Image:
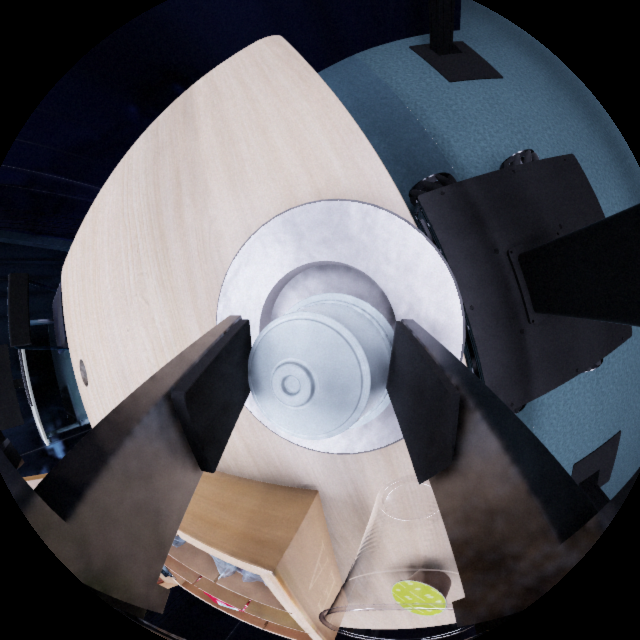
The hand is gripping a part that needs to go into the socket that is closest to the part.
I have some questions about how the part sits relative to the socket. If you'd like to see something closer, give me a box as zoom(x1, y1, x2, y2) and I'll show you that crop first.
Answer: zoom(140, 220, 450, 530)
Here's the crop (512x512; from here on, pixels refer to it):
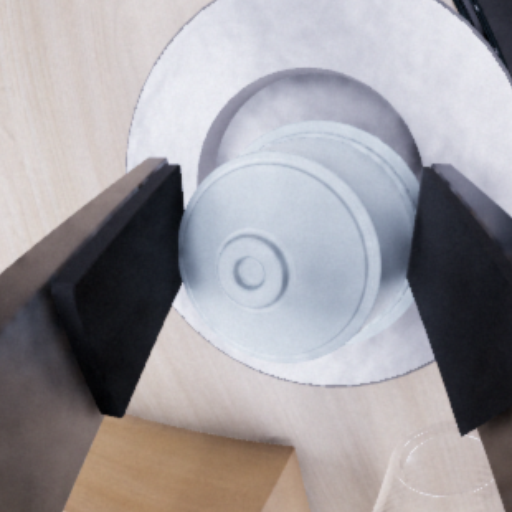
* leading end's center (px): (314, 237)
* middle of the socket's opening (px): (301, 189)
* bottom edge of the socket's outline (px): (301, 302)
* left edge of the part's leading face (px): (213, 227)
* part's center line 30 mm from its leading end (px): (264, 265)
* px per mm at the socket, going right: 3.9
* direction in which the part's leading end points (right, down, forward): [0.32, 0.01, 0.95]
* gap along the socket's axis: 0.5 cm
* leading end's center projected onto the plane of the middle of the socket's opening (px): (320, 232)
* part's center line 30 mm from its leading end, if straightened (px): (266, 280)
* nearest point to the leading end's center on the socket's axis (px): (295, 192)
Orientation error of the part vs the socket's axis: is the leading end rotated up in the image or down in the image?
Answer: down
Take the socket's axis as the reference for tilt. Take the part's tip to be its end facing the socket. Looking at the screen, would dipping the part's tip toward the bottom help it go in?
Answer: No
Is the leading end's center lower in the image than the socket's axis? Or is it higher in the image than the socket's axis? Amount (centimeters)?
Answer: lower, 1.0 cm
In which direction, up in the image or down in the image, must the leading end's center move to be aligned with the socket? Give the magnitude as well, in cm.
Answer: up, 1.0 cm
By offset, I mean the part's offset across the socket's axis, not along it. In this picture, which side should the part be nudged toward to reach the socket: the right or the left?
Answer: It should be nudged toward the left.
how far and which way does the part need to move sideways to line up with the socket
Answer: 5 mm left
